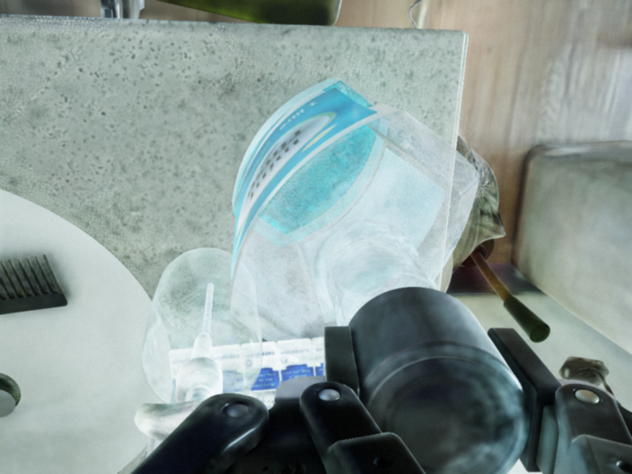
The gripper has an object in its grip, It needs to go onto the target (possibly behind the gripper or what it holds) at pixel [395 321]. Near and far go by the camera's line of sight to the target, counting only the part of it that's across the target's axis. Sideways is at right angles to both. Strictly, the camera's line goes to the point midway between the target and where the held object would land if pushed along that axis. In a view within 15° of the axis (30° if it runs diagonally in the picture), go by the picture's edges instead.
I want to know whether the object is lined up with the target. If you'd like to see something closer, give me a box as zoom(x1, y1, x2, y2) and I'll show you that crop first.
zoom(260, 174, 560, 474)
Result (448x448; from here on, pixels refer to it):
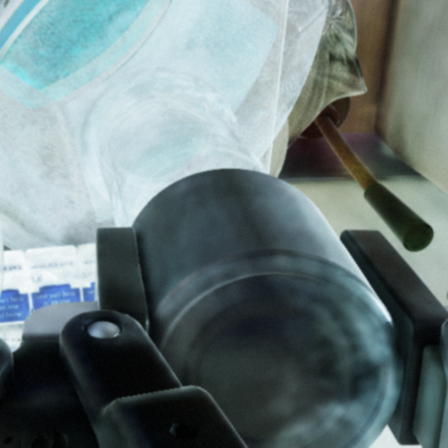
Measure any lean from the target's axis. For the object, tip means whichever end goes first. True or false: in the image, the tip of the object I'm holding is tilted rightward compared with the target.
True
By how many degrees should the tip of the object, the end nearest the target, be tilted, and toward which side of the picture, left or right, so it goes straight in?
3° to the left
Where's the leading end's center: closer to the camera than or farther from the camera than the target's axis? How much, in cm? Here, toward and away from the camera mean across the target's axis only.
closer, 0.02 cm
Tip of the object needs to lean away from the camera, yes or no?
No
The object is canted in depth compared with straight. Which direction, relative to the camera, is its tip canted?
Away from the camera
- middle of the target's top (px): x=202, y=220
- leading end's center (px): x=228, y=267
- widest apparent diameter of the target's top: 156 px
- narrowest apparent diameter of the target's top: 133 px
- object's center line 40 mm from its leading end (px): x=271, y=371
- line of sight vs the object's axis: 25 degrees
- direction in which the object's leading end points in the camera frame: [0.00, -0.21, 0.98]
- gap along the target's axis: 2.00 cm
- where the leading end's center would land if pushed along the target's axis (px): x=202, y=219
